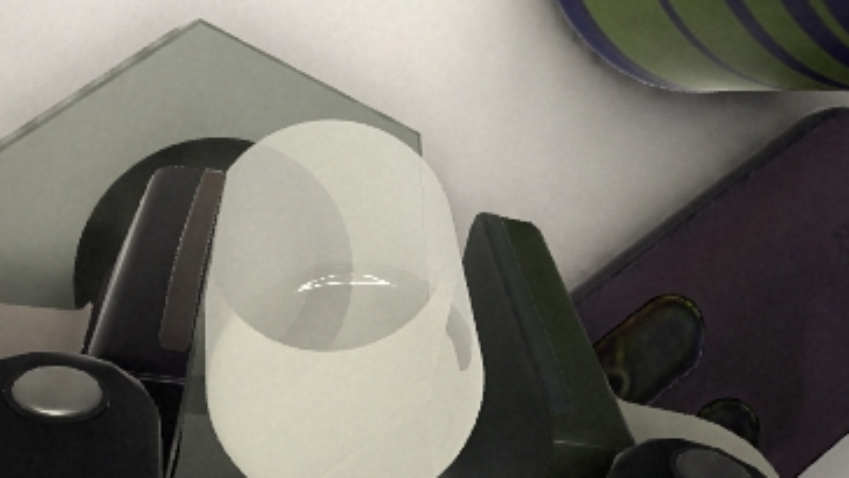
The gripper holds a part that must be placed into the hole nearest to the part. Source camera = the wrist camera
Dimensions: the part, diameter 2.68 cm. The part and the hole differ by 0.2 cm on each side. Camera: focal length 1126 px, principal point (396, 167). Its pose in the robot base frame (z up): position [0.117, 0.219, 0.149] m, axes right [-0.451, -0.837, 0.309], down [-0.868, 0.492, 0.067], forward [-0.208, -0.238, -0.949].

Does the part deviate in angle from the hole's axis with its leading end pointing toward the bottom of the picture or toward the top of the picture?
Up
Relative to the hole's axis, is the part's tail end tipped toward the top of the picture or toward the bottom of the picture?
Down
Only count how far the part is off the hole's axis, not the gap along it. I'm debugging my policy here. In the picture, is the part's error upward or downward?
Upward
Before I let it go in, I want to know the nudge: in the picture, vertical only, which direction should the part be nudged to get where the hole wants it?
Down
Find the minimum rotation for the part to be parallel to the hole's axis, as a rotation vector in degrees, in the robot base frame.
[17, 5, 0]
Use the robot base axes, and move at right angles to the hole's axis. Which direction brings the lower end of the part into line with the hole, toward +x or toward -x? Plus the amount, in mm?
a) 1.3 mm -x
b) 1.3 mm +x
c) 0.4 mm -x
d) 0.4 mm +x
b
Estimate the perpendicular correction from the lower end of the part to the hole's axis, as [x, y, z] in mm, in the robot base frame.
[1.3, 11.9, 0.0]
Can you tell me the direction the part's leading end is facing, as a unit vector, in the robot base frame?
[0.09, -0.28, -0.95]
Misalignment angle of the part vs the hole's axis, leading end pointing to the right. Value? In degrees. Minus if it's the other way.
12
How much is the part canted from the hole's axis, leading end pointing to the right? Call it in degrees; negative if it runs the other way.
12
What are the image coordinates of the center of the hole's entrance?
(218, 277)
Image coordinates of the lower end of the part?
(329, 239)
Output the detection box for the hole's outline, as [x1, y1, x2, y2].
[74, 138, 352, 414]
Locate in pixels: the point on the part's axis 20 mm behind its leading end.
(338, 314)
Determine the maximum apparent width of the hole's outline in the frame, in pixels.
284
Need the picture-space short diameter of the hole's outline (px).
271
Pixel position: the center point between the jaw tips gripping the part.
(331, 290)
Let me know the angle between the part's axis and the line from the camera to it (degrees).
20
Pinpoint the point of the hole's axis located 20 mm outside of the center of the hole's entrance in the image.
(252, 311)
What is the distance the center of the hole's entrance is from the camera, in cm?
12.6 cm
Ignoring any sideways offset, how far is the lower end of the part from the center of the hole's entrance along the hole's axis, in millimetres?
Hard to tell when looking along the axis: roughly 0 to 11 mm. A side view would help.
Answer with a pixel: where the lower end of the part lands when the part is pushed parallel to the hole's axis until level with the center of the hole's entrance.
(316, 232)
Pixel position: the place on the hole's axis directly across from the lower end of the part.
(227, 285)
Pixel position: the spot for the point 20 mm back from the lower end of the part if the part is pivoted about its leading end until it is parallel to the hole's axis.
(385, 267)
